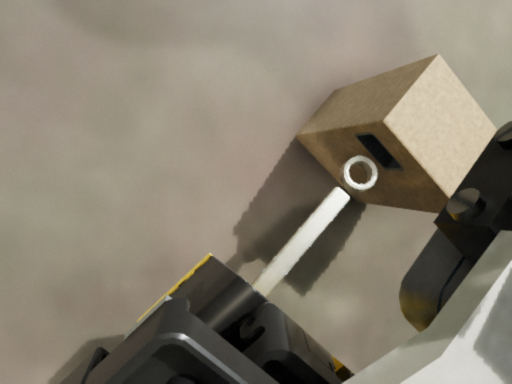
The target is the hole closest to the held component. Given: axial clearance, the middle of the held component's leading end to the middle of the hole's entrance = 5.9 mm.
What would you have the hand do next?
Twist the held component 20° clockwise, as seen from its rear end. Then guide it straight in.

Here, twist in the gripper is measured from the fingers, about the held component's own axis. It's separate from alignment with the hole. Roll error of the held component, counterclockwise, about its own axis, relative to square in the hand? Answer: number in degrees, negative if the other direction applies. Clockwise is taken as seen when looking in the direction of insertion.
19

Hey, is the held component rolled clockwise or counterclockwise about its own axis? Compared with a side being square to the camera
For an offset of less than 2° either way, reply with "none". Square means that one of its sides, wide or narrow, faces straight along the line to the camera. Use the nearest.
Clockwise
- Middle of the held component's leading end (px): (369, 161)
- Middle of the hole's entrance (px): (378, 151)
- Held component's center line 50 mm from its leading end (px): (293, 250)
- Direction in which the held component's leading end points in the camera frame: [0.66, -0.73, 0.16]
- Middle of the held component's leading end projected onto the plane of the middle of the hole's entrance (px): (377, 151)
